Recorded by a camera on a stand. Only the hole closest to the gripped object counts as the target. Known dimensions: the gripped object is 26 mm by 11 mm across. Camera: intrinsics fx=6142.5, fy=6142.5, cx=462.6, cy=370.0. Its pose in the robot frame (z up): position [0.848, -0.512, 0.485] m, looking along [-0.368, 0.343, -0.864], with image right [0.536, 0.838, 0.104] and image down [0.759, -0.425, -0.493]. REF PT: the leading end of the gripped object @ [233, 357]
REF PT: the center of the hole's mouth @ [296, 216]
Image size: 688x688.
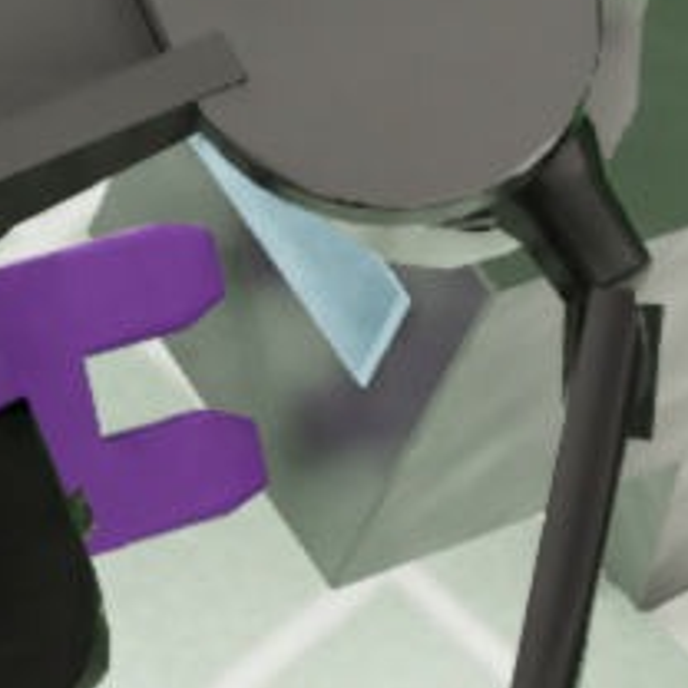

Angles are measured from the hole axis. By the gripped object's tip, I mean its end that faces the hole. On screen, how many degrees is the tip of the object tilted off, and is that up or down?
2.5°, down
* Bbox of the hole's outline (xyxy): [195, 57, 401, 375]
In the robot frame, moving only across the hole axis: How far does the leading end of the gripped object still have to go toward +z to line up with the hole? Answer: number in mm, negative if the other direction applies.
15.9
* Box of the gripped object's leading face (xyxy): [189, 221, 276, 491]
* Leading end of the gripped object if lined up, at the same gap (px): [277, 222]
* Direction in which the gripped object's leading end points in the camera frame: [0.76, -0.23, 0.61]
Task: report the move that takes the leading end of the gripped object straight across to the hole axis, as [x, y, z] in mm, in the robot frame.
[-2.3, 4.5, 15.9]
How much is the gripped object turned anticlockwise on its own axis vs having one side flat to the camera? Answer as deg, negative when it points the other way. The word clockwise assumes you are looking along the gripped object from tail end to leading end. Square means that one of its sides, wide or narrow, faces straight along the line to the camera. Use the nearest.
-5.5
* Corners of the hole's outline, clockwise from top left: [235, 57], [401, 293], [357, 375], [195, 142]
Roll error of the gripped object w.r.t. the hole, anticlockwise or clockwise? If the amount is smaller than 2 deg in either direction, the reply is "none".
Clockwise
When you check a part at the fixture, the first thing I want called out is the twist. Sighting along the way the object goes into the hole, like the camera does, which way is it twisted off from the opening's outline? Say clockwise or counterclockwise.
clockwise
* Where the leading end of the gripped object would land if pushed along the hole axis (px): [252, 350]
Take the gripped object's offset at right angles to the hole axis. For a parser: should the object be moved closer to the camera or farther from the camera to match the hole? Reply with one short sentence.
It should be moved closer to the camera.
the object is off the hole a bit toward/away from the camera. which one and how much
away, 13.5 mm
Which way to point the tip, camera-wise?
Toward the camera.
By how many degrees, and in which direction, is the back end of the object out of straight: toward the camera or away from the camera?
3.0°, toward the camera
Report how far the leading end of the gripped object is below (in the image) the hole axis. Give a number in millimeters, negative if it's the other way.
9.8
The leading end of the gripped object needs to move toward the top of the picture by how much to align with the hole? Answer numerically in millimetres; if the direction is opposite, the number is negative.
9.8
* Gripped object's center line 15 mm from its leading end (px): [95, 396]
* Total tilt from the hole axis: 3.9 deg
